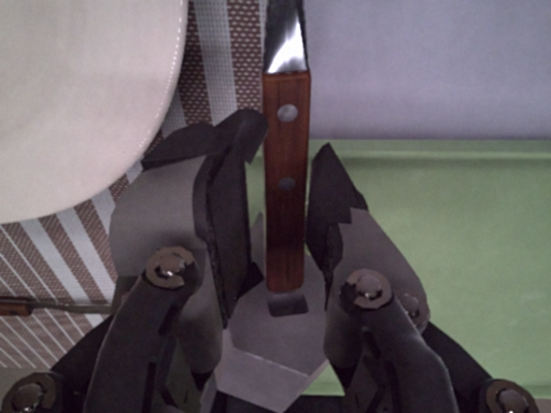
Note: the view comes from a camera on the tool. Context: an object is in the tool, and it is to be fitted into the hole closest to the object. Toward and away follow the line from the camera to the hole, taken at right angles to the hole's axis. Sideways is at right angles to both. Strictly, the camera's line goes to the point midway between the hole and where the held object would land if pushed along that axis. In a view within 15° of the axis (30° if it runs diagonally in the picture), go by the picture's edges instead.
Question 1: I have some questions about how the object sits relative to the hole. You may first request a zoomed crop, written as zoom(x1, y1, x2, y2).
zoom(220, 200, 360, 340)
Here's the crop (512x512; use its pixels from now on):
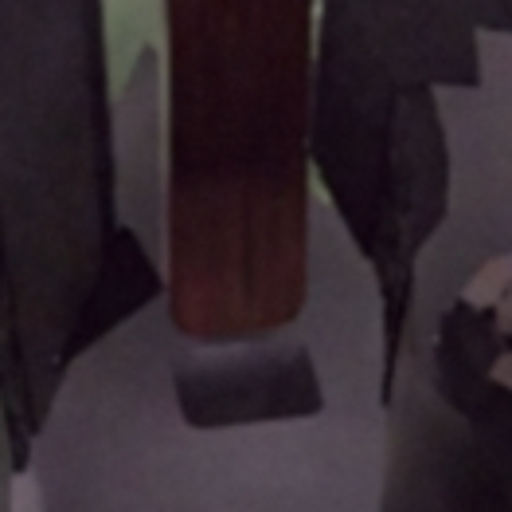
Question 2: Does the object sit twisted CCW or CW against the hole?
It sits twisted 7° CW.
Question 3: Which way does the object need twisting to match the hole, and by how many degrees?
Counterclockwise, 7°
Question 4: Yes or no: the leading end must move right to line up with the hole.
yes
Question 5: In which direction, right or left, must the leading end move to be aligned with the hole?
right
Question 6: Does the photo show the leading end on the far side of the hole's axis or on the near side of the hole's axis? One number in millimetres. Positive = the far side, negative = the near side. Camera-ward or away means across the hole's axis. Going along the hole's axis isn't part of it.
+5.7
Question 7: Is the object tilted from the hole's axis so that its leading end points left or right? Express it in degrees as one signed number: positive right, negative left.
+13
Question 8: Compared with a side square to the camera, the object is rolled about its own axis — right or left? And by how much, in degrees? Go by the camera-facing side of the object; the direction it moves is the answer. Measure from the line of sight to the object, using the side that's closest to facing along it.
right, 9°
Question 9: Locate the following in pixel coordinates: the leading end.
(234, 306)
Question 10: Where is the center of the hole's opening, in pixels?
(246, 382)
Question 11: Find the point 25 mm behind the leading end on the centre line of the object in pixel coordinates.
(234, 172)
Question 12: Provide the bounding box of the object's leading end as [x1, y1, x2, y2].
[172, 270, 297, 345]
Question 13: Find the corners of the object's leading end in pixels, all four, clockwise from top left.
(172, 284), (284, 270), (297, 330), (182, 345)
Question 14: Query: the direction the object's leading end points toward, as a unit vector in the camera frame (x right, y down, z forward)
[0.01, 0.69, 0.72]
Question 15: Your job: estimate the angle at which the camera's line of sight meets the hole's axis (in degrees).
33°
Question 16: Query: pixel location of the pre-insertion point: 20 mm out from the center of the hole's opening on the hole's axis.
(293, 288)
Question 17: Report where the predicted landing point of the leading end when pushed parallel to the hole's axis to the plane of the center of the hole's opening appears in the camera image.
(225, 326)
